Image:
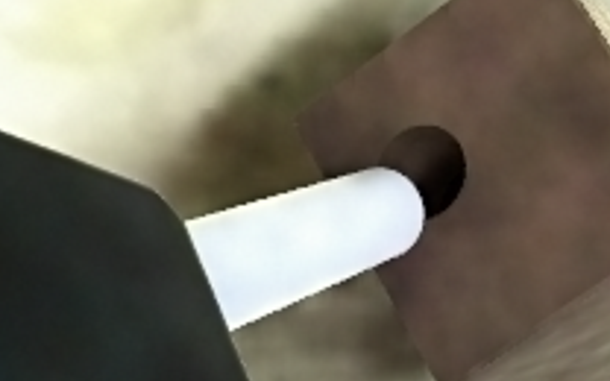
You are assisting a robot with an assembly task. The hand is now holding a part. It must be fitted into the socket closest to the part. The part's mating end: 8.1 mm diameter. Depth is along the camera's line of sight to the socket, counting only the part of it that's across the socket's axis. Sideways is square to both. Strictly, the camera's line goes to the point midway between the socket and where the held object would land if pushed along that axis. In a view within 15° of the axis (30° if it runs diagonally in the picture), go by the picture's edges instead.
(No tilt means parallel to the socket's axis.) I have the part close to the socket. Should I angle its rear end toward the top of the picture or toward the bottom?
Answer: Top
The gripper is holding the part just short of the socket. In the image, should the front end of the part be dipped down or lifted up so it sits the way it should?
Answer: down
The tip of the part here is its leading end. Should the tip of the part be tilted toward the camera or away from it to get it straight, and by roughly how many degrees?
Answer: Toward the camera, 14°
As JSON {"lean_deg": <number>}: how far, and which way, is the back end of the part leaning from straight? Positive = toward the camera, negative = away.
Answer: {"lean_deg": 14}
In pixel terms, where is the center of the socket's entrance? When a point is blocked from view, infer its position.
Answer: (420, 172)
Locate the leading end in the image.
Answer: (385, 211)
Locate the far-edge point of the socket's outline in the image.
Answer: (382, 152)
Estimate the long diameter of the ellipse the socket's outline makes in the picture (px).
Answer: 98 px
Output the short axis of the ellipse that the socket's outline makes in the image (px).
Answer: 86 px
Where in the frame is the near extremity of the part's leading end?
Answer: (425, 229)
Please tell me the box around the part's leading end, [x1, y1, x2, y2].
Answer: [343, 166, 428, 256]
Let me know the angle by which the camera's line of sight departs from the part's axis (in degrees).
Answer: 21°
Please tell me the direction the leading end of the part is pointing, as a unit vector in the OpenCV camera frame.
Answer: [0.38, -0.14, 0.91]
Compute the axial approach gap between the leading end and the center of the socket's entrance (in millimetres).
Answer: 4 mm
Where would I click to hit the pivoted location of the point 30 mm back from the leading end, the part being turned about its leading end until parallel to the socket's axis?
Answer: (212, 125)
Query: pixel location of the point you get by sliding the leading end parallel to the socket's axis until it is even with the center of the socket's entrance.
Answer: (402, 220)
